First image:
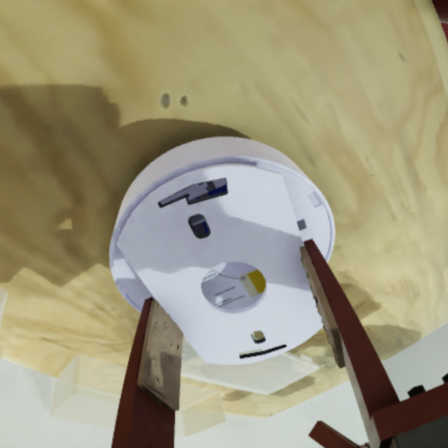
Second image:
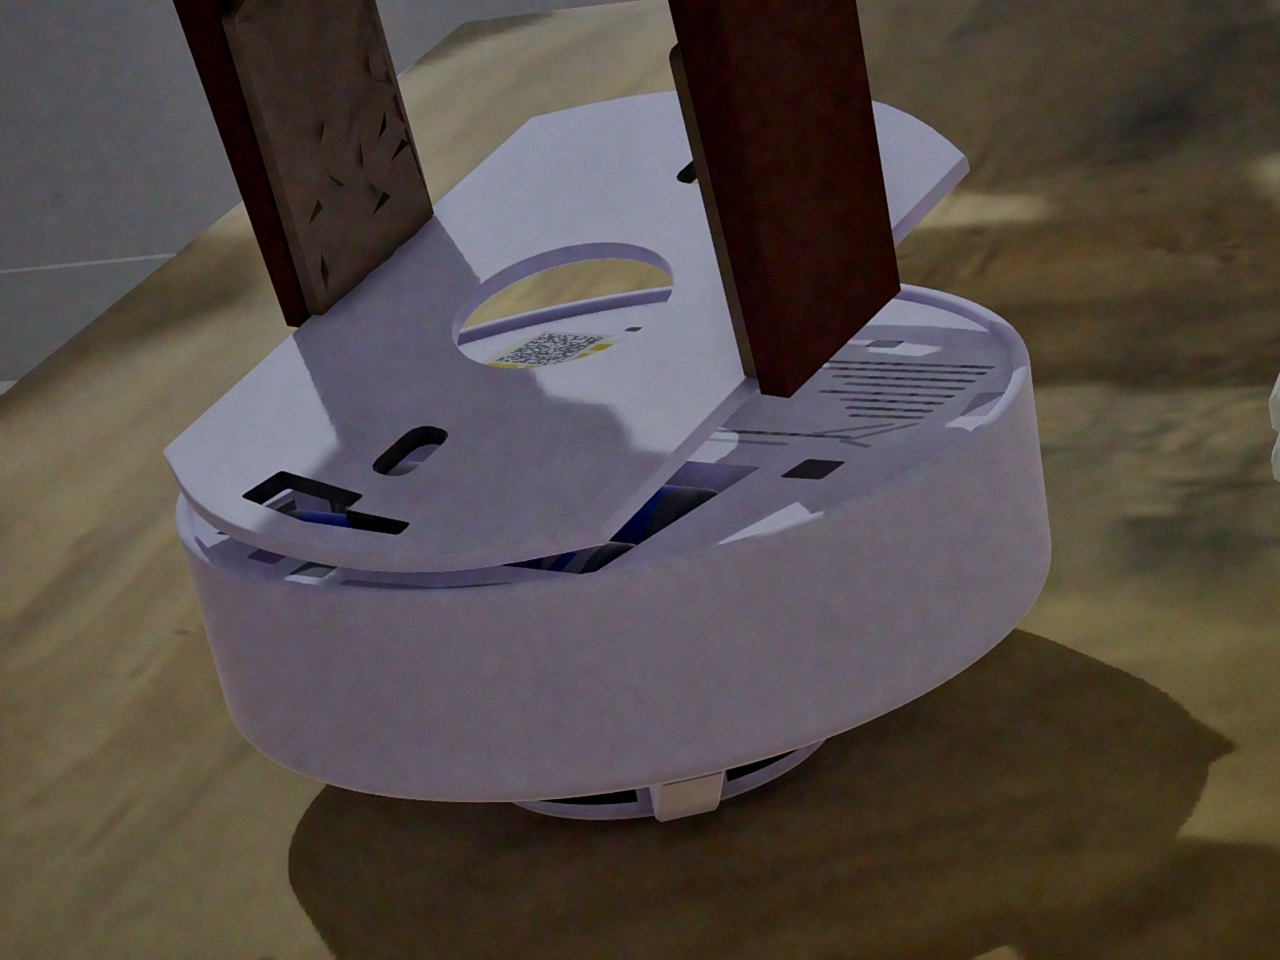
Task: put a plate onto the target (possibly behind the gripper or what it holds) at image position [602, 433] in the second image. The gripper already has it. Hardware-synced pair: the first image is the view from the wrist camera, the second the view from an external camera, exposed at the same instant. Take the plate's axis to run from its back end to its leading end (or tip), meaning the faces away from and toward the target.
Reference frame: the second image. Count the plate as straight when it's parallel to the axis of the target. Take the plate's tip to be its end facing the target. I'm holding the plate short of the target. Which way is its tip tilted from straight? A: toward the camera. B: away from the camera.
B

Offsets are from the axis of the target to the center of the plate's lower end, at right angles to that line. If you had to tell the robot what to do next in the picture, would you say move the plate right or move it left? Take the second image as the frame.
I'd say move it right.

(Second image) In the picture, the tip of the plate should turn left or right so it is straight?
left
